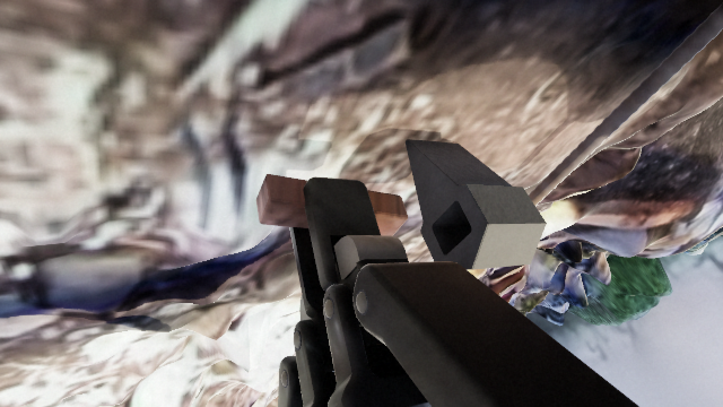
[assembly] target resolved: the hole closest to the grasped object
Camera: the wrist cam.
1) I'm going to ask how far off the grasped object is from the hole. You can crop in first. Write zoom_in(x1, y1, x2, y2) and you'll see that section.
zoom_in(210, 60, 510, 360)
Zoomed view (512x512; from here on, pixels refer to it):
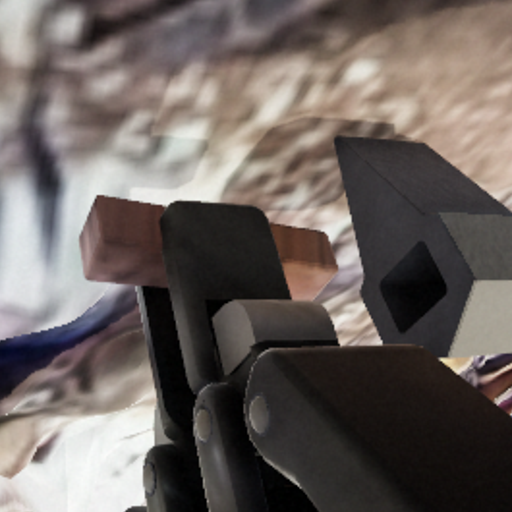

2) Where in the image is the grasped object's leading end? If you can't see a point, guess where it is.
(320, 269)

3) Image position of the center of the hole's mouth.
(411, 287)

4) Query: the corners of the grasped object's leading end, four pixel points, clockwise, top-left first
(332, 232), (344, 270), (309, 306), (299, 268)

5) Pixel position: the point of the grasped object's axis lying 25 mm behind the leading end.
(218, 257)

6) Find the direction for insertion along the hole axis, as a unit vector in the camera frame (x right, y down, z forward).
[0.84, 0.01, 0.54]

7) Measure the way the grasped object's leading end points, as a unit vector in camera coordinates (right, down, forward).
[0.87, 0.11, 0.47]

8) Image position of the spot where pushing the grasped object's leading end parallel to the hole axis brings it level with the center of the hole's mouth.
(397, 269)

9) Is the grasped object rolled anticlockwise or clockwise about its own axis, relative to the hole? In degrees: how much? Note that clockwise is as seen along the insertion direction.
3° clockwise

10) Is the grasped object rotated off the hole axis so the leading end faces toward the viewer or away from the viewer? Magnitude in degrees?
4° toward

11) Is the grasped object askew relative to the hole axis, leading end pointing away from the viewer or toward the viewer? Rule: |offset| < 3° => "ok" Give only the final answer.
Toward

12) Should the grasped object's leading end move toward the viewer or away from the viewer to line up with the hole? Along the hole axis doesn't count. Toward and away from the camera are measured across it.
Toward

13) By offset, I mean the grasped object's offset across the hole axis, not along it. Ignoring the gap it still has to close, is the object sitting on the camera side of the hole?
No

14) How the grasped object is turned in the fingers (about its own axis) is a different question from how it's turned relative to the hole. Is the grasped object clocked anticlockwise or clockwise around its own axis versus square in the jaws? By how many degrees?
0°

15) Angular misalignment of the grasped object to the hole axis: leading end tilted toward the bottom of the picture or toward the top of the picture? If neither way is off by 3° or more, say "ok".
Down

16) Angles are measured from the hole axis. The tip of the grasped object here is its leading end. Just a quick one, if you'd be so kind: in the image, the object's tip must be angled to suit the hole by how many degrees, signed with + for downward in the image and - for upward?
-6°

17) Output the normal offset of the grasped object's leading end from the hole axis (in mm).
6
